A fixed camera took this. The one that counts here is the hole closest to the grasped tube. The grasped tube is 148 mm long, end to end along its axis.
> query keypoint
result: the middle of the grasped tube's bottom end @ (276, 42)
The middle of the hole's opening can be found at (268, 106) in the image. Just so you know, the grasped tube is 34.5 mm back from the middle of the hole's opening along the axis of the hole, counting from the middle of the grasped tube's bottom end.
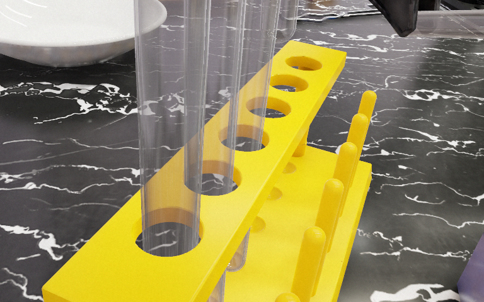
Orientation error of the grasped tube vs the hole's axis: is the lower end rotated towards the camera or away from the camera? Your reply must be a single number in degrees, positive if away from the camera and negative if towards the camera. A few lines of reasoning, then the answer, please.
Lower end at (276, 42)
10 mm back along its center line: (278, 19)
If it were straight, that would be at (279, 19)
The difference has a component of 0.6 px towards the camera
At about 0.72 px/mm, that's 0.6 / 0.72 = 0.8 mm
Its tail end leans asin(0.8 / 10) = 5° that way, so its lower end points away from the camera
Final answer: 5

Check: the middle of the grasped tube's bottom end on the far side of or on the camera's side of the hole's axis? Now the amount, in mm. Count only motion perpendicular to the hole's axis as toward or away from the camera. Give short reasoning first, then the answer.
Lower end at (276, 42), hole at (268, 106)
Gap along the axis ≈ 34.5 mm
Pushed straight in, it lands at (267, 112)
Its miss has a component of 5.8 px towards the camera
Scale that way ≈ 0.98 px/mm
Offset = 5.8 / 0.98 = 5.9 mm
Final answer: camera's side, 5.9 mm
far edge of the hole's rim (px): (269, 96)
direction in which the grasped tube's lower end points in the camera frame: [-0.03, 0.79, 0.61]
